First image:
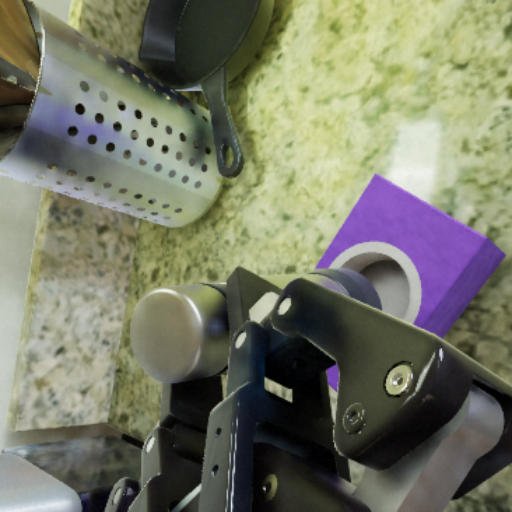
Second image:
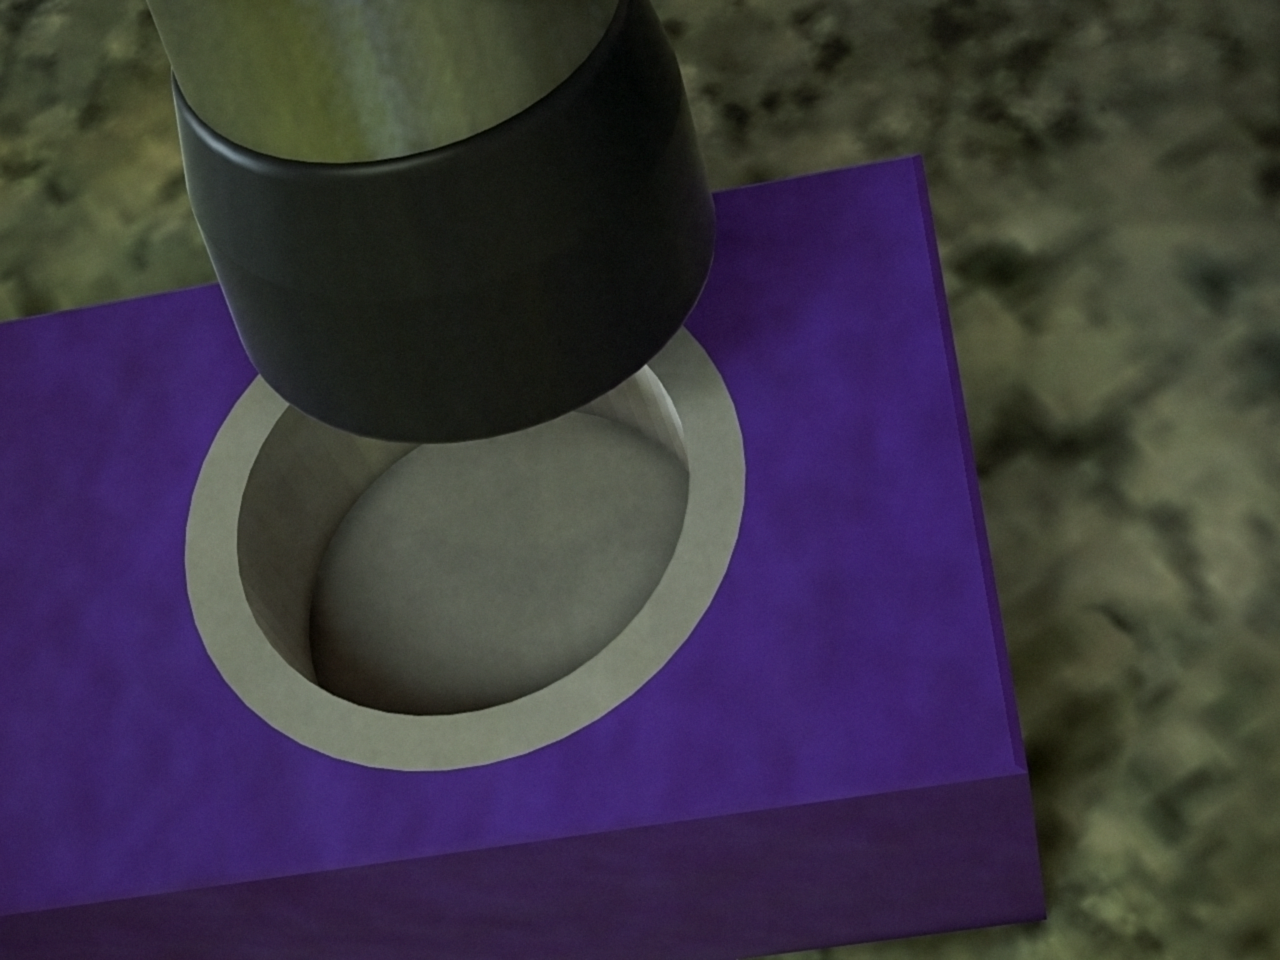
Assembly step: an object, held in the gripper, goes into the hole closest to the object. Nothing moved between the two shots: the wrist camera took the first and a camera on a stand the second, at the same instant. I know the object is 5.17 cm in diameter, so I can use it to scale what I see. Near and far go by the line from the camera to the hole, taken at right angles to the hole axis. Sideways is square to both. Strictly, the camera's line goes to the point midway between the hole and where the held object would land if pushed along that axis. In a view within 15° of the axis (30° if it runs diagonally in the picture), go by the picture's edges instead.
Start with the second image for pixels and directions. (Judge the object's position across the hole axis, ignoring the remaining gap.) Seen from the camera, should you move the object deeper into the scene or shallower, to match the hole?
Shallower

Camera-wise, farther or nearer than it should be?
Farther

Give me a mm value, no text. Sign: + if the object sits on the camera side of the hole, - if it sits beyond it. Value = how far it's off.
-3

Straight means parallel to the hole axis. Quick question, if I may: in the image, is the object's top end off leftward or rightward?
It is off 6° rightward.

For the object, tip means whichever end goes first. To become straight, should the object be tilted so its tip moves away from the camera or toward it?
It should be tilted so its tip moves away from the camera.

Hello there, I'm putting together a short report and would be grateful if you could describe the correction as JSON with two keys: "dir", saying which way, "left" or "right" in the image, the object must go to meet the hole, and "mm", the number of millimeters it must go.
{"dir": "left", "mm": 14}
